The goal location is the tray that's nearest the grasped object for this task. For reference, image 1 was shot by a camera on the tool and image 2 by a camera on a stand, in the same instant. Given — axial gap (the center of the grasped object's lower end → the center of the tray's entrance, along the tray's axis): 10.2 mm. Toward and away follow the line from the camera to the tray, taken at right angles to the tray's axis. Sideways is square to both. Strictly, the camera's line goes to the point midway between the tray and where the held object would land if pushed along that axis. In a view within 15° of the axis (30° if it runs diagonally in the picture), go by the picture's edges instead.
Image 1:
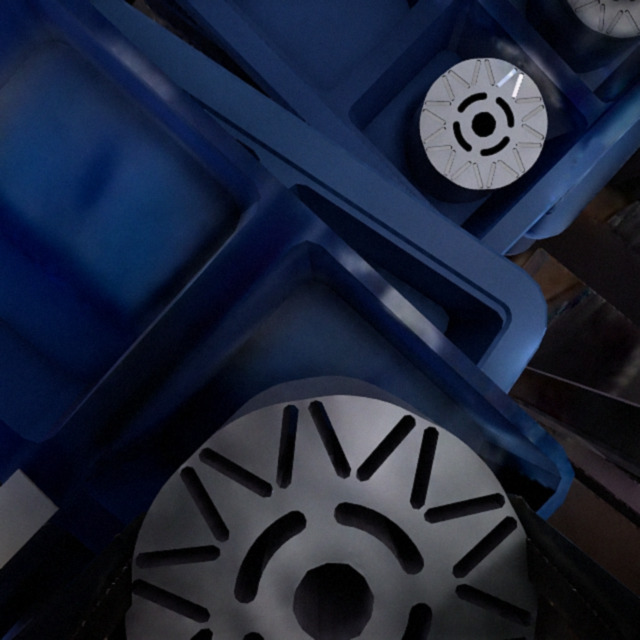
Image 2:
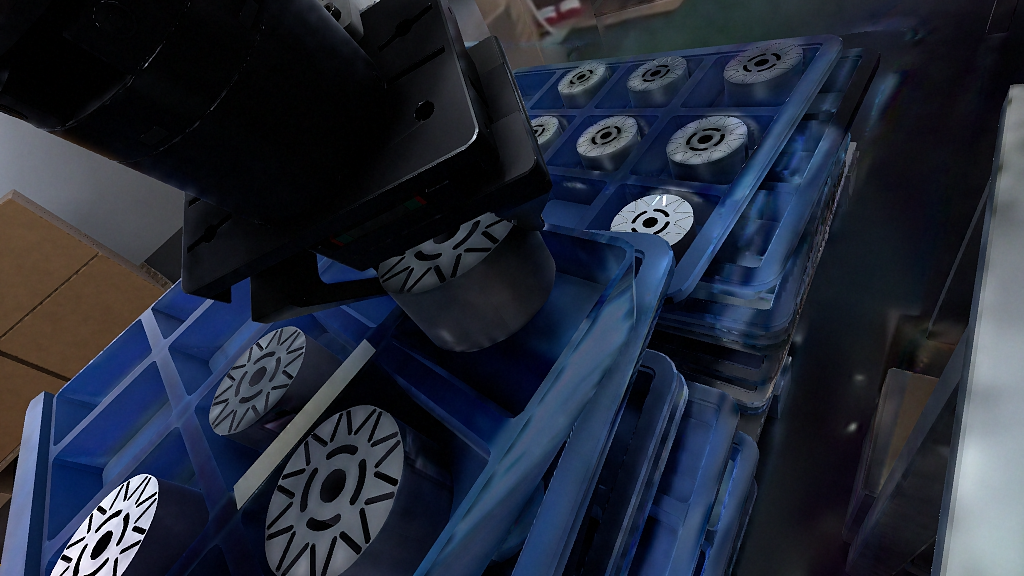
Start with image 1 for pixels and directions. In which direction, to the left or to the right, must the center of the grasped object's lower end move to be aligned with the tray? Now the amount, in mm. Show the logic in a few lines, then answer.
Leading end at (326, 511), tray at (326, 480)
Gap along the axis ≈ 10.2 mm
Pushed straight in, it lands at (325, 494)
Its miss has a component of 2.2 px to the left
Scale that way ≈ 3.35 px/mm
Offset = 2.2 / 3.35 = 0.7 mm
Final answer: 0.7 mm right
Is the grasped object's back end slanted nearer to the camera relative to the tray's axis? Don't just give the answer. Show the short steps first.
If it were straight, the grasped object would be seen about 28° from end-on
It's seen about 22° from end-on
Its back end leans 28 - 22 = 6° nearer to the camera, so its leading end points further from the camera
Final answer: Yes
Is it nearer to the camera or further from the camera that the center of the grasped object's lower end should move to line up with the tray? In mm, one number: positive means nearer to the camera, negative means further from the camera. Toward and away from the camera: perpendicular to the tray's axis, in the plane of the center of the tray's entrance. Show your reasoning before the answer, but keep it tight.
Image 1: leading end at (326, 511), tray at (326, 480)
Image 2: leading end at (488, 292), tray at (497, 297)
Let g be the gap along the axis, d the offset away from image 1's camera, and s the offset to the right in image 1
s ≈ -0.7 mm
In image 1 it looks 8.1 mm out along the axis: 0.41 g + 0.91 d + 0.01 s = 8.1
In image 2 it looks 5.0 mm out along the axis: 0.74 g - 0.62 d - 0.25 s = 5.0
Solving: g = 10.2 mm, d = 4.3 mm
Final answer: 4.3
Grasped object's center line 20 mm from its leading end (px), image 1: (329, 547)
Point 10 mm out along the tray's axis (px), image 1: (327, 496)
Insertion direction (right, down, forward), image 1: [-0.02, -0.06, 1.00]
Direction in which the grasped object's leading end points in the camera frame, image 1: [-0.02, 0.04, 1.00]
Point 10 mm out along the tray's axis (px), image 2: (489, 286)
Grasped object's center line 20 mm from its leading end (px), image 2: (468, 265)
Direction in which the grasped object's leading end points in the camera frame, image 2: [0.44, 0.67, 0.60]
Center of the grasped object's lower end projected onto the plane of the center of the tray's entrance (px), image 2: (497, 303)
